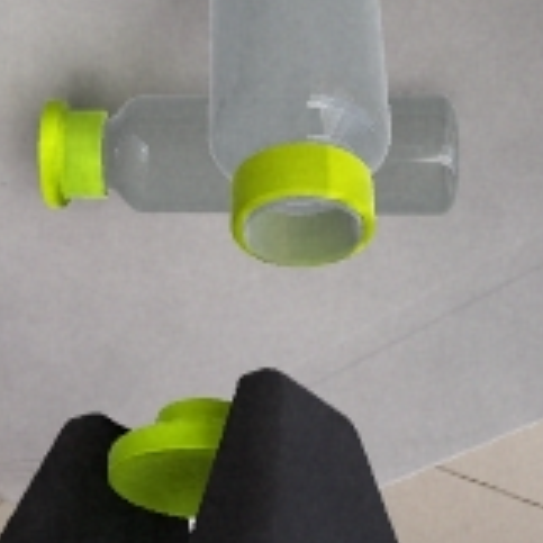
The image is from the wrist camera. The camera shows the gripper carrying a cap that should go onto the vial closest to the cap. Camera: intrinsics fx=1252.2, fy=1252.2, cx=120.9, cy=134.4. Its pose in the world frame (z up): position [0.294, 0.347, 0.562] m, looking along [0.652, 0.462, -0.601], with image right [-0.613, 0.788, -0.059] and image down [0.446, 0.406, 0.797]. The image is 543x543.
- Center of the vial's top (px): x=302, y=231
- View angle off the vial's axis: 57°
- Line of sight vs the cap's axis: 67°
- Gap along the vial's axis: 18.9 mm
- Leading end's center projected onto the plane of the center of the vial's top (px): x=212, y=244

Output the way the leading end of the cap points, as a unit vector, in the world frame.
[-0.02, 0.00, -1.00]

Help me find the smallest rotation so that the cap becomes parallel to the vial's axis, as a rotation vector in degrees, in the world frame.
[0, -1, 0]

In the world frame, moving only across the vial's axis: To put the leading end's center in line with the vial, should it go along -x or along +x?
-x

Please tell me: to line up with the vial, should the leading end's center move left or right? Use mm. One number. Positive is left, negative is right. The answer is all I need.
-9.0

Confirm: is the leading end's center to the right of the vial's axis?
No

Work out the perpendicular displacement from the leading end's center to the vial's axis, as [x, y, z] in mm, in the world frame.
[-7.8, 5.0, 0.0]

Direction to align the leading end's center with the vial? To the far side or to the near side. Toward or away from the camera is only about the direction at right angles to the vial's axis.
Near side

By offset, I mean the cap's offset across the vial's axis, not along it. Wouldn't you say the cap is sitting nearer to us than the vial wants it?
No
